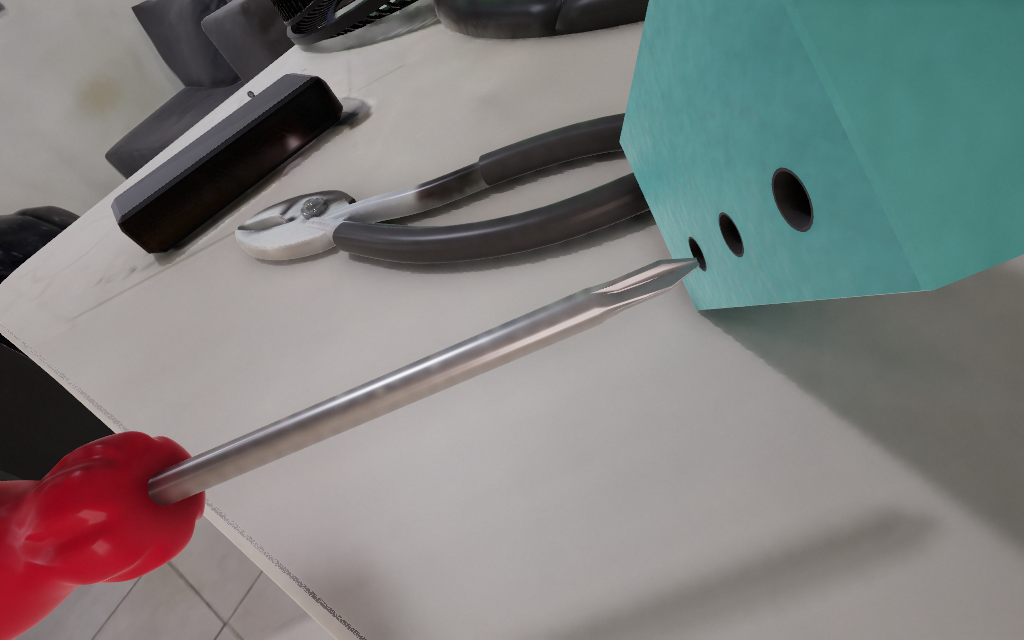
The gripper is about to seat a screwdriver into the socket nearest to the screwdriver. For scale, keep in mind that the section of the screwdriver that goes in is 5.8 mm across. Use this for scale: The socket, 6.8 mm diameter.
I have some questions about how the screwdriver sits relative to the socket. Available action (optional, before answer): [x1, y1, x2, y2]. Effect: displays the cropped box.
[480, 130, 850, 500]
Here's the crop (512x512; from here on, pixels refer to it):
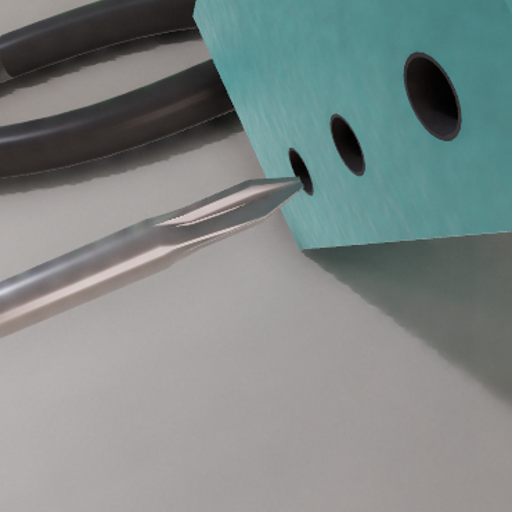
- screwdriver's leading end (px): (300, 182)
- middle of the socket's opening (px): (346, 145)
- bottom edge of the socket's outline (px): (359, 172)
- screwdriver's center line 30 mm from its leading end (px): (36, 294)
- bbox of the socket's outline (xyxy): [331, 117, 363, 172]
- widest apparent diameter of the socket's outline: 60 px
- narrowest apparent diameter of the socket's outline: 21 px
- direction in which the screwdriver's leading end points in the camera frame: [0.91, -0.39, -0.11]
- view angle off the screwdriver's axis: 75 degrees
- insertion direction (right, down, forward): [0.91, -0.40, -0.13]
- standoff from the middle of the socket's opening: 8 mm
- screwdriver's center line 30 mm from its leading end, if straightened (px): (38, 296)
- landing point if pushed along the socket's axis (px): (375, 150)

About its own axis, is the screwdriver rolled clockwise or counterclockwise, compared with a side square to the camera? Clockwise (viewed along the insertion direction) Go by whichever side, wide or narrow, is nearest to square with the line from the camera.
counterclockwise

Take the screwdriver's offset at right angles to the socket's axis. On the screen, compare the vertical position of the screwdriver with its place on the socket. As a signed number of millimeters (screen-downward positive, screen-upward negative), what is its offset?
+2 mm

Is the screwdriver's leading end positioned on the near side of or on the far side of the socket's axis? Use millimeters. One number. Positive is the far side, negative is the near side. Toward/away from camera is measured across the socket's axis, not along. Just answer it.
-7

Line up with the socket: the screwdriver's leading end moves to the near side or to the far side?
far side
